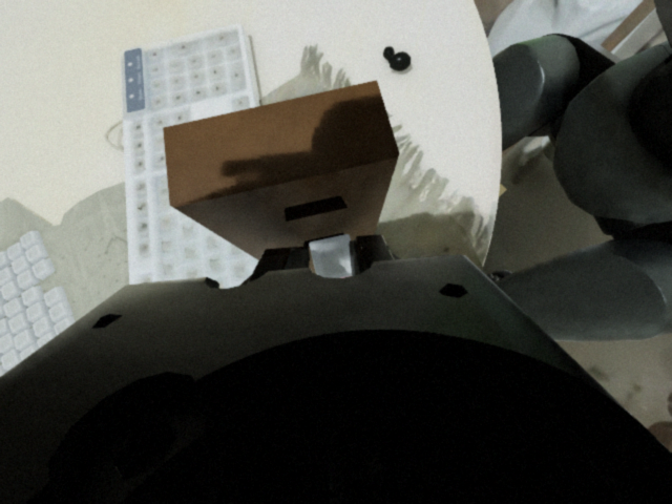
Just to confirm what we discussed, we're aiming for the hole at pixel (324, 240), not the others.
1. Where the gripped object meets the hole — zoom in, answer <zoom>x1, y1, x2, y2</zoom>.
<zoom>260, 190, 390, 320</zoom>
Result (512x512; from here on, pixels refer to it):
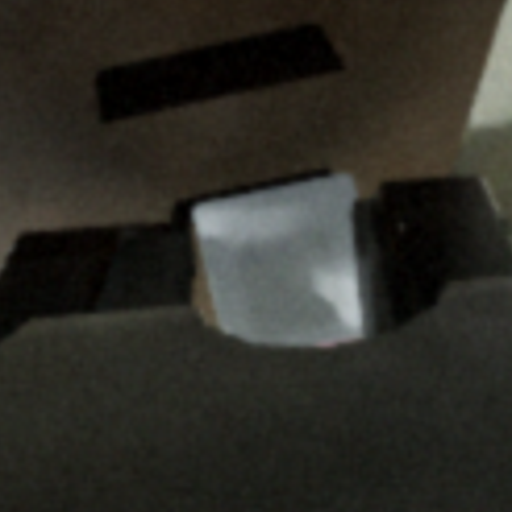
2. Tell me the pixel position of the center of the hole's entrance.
x=254, y=197
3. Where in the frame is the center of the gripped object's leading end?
x=271, y=193
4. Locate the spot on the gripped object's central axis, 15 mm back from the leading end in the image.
x=304, y=339
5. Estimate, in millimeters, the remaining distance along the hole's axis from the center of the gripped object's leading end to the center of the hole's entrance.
4 mm
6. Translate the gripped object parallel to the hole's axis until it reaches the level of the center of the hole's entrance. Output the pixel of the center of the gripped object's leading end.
x=263, y=156
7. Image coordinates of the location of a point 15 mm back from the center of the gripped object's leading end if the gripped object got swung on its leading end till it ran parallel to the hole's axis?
x=305, y=345
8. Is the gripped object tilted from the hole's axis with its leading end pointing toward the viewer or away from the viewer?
Toward
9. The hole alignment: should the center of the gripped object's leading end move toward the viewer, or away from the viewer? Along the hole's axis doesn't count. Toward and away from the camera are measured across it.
Away
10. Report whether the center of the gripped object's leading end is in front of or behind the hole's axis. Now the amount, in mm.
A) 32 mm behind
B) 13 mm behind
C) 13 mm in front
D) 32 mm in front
C
